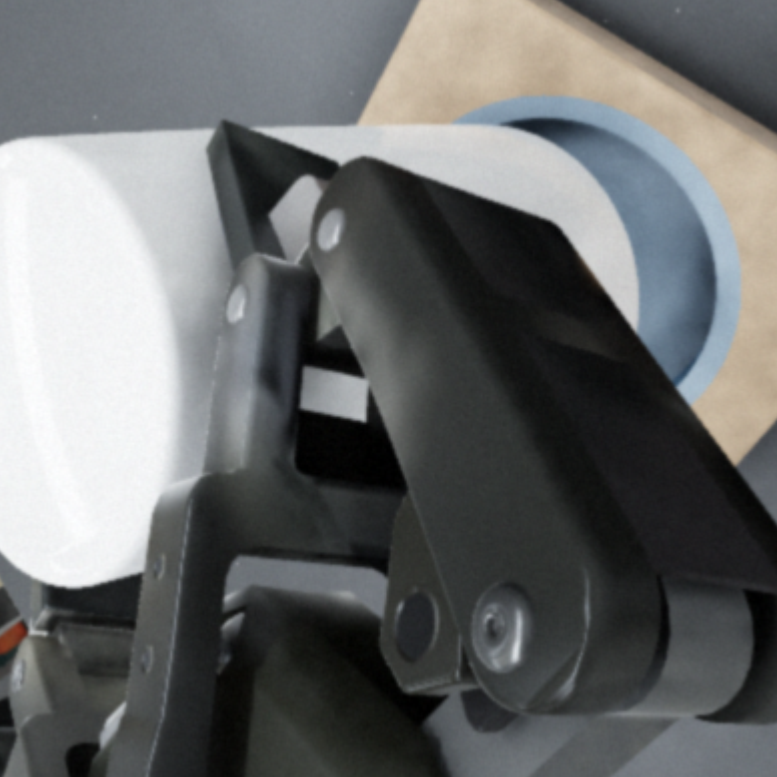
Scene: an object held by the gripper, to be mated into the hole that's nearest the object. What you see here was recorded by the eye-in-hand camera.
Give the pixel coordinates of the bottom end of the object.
(482, 293)
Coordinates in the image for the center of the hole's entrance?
(544, 281)
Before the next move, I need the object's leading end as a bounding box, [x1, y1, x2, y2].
[357, 125, 639, 457]
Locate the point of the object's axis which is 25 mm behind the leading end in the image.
(425, 302)
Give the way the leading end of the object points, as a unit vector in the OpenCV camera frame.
[0.64, -0.06, 0.77]
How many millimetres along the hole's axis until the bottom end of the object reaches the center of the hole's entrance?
18.1 mm
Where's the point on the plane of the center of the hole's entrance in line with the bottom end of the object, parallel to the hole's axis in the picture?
(505, 274)
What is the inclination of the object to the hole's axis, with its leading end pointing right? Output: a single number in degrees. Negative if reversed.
14
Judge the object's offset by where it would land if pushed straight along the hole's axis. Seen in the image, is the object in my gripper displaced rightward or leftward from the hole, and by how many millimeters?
Leftward, 10.9 mm
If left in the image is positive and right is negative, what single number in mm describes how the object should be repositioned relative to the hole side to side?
-10.9 mm
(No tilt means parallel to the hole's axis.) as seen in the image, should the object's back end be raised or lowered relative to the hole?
it should be lowered.
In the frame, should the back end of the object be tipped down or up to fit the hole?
down
